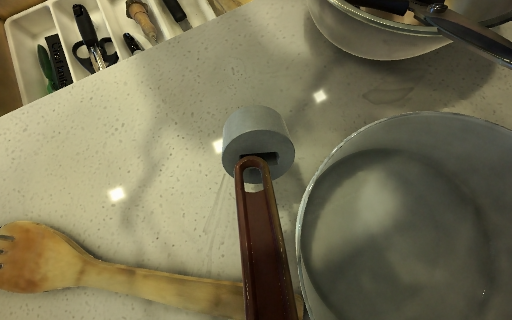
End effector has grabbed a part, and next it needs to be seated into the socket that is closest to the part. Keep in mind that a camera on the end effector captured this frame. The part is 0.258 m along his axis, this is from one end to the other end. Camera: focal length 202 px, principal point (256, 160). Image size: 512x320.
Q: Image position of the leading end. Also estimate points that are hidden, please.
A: (249, 157)

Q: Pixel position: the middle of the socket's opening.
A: (258, 160)

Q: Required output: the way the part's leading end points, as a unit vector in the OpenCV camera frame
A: [-0.12, -0.83, 0.55]

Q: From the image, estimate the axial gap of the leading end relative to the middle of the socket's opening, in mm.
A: 3 mm

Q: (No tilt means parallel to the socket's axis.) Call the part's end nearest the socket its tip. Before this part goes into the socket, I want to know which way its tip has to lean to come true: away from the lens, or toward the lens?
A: Away from the lens

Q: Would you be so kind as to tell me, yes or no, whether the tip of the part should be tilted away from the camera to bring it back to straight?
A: Yes

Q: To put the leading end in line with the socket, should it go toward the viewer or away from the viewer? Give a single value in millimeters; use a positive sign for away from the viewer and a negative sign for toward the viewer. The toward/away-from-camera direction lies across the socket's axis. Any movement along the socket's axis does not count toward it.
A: 5

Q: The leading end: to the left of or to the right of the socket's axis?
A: Left
